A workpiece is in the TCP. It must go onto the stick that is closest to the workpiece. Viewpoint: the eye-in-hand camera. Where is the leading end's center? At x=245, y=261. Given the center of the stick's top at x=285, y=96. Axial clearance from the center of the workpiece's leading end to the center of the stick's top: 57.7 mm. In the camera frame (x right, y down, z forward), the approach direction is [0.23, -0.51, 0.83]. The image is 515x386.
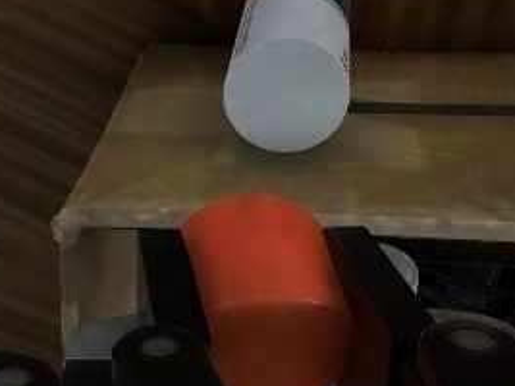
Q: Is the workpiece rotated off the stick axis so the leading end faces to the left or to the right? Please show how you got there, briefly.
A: Leading end at x=245, y=261
20 mm back along its center line: x=262, y=342
If it were straight, that would be at x=234, y=329
The difference has a component of 29.2 px to the right
At about 6.62 px/mm, that's 29.2 / 6.62 = 4.4 mm
Its tail end leans asin(4.4 / 20) = 13° that way, so its leading end points to the left
Answer: Left

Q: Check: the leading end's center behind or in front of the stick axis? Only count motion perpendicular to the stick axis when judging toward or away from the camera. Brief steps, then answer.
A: Leading end at x=245, y=261, stick at x=285, y=96
Gap along the axis ≈ 57.7 mm
Pushed straight on, it lands at x=267, y=122
Its miss has a component of 28.2 px away from the viewer
Scale that way ≈ 4.36 px/mm
Offset = 28.2 / 4.36 = 6.5 mm
Answer: Behind

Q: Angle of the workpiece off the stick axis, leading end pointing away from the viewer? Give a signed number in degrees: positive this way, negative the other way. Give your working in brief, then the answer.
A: If it were straight, the workpiece would be seen about 32° from end-on
It's seen about 39° from end-on
Its tail end leans 39 - 32 = 7° away from the viewer, so its leading end points toward the viewer
Answer: -7
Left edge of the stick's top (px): x=222, y=89
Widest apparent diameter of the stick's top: 127 px
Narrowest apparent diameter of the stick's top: 116 px
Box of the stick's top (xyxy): [222, 36, 349, 152]
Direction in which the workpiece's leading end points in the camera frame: [0.01, -0.62, 0.79]
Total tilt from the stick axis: 14°
